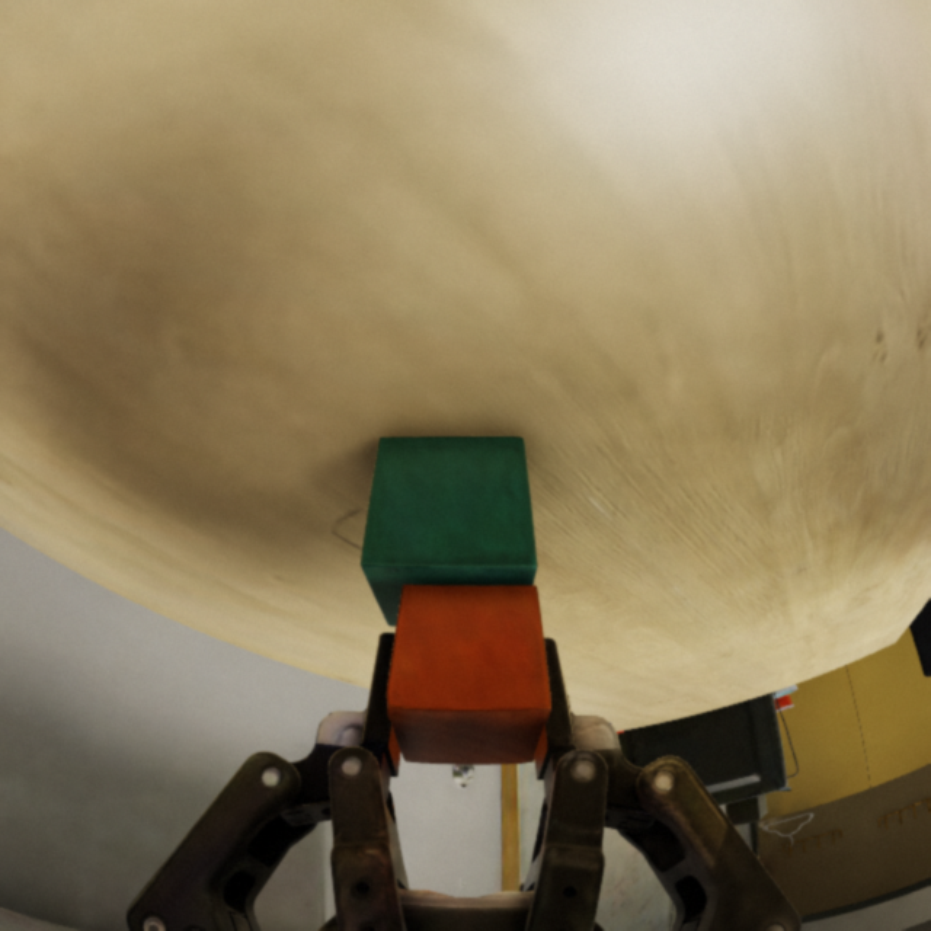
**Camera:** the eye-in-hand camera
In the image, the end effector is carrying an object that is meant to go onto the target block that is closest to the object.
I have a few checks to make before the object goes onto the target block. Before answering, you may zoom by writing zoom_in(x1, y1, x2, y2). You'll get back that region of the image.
zoom_in(280, 470, 720, 910)
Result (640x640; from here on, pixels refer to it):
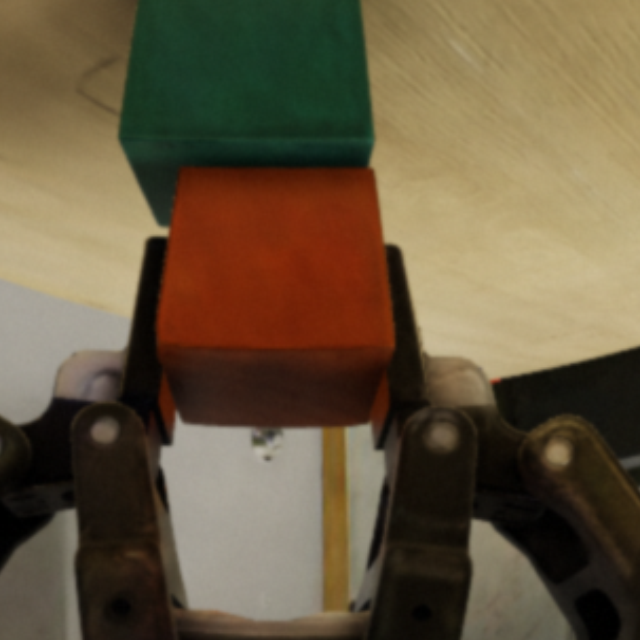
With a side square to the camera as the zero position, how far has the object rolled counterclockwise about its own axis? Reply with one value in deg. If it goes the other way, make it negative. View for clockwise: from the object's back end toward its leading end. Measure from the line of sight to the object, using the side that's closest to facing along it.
1
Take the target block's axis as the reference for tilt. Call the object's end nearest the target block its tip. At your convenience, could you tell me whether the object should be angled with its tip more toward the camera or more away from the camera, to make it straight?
Toward
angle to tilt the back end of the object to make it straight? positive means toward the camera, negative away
-17°
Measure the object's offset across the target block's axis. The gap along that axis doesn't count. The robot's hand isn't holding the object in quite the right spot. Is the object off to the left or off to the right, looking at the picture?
It's off to the right.
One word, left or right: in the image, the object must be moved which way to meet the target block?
left
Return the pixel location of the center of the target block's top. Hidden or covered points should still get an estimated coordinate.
(250, 194)
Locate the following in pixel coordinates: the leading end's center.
(277, 226)
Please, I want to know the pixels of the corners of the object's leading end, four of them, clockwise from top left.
(178, 164), (375, 165), (358, 273), (196, 273)
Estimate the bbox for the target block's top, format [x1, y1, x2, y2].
[114, 140, 377, 230]
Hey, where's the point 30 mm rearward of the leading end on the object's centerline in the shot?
(275, 349)
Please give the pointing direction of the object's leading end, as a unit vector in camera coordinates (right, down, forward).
[0.02, -0.54, 0.84]
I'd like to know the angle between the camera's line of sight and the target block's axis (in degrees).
67°
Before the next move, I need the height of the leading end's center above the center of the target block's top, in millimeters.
7.6 mm
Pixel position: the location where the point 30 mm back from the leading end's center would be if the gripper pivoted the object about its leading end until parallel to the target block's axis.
(276, 362)
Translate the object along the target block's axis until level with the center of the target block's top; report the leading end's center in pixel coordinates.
(277, 194)
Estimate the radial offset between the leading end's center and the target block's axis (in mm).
5.9 mm
